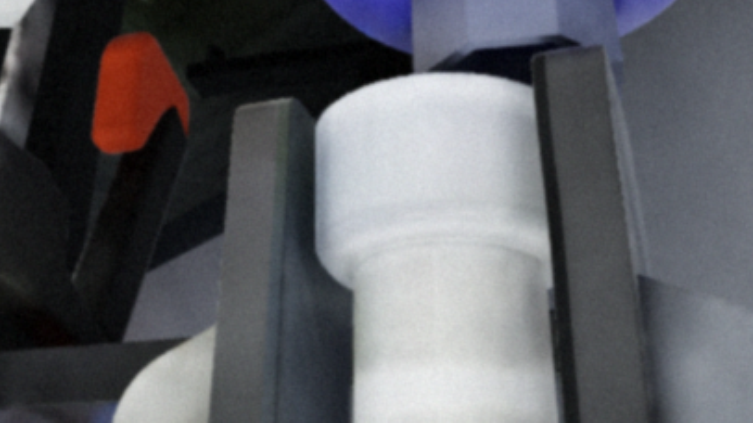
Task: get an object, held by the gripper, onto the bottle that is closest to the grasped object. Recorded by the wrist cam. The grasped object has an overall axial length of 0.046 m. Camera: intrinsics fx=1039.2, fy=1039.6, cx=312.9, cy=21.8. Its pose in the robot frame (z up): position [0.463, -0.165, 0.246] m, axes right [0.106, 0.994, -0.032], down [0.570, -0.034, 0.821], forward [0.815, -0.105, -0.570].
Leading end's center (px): [443, 135]
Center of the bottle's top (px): [518, 93]

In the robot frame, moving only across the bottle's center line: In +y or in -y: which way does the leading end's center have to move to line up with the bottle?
+y
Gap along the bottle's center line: 2.3 mm
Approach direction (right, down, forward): [0.03, -0.82, 0.57]

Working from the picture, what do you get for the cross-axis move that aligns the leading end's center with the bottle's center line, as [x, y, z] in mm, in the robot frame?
[-4.8, 8.3, 0.0]

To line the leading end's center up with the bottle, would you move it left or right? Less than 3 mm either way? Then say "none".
Right

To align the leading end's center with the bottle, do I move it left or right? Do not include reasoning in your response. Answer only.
Right
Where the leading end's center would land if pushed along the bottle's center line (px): [442, 117]

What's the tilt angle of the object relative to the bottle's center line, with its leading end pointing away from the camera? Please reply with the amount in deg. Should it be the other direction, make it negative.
-2.0

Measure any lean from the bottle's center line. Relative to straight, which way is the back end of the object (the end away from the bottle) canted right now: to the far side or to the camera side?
Far side
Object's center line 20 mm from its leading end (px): [450, 311]
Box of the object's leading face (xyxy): [314, 70, 574, 187]

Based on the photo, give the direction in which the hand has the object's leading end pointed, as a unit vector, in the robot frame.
[-0.04, 0.00, -1.00]

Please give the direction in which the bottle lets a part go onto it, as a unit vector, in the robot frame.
[0.00, 0.00, -1.00]

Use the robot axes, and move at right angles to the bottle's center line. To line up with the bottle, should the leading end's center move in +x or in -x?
-x
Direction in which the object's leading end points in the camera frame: [0.03, -0.84, 0.54]

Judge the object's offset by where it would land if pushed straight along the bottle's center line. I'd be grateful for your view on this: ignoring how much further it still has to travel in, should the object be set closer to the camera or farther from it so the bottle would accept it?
closer
